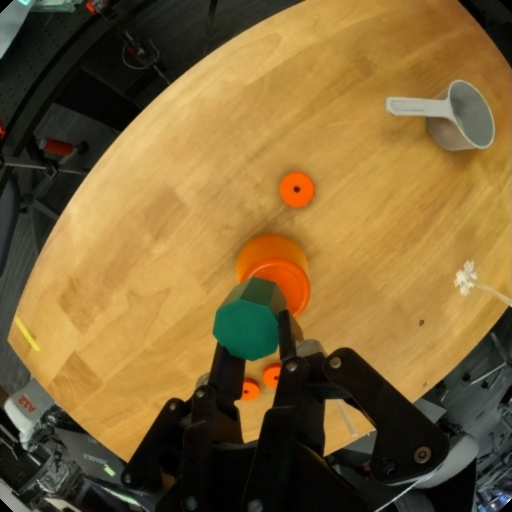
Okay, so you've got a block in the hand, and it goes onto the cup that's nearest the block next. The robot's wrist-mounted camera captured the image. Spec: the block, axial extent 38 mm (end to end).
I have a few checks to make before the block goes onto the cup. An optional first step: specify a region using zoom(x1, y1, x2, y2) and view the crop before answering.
zoom(180, 200, 370, 390)
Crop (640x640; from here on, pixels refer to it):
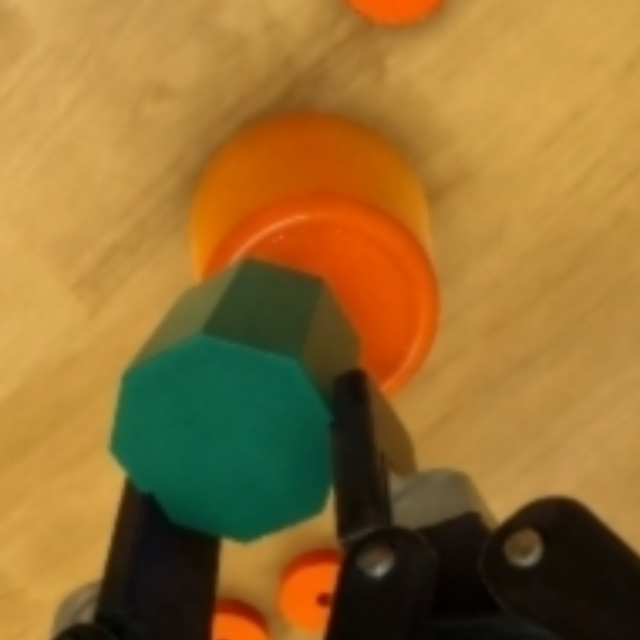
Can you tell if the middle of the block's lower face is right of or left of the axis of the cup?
left
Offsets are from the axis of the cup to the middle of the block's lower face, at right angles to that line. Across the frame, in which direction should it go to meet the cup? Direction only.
right
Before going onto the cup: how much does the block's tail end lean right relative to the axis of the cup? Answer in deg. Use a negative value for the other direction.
-8.1
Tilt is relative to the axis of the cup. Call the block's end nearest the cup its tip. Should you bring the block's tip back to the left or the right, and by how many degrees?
The left, 8.1°
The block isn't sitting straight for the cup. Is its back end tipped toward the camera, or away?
Away
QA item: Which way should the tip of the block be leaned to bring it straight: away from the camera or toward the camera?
The tip should be leaned 2.2° away from the camera.
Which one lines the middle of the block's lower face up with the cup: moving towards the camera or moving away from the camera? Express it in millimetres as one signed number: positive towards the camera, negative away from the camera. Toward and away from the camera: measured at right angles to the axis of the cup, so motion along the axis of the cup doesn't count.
-2.4
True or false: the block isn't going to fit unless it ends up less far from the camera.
False
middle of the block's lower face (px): x=263, y=349
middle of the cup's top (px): x=320, y=320
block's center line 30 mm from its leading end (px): x=234, y=422
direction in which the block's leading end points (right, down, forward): [0.17, -0.23, 0.96]
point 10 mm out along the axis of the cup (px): x=321, y=336
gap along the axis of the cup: 22.9 mm
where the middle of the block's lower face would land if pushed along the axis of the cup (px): x=266, y=311
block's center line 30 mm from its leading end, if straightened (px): x=259, y=416
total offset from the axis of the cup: 12.5 mm
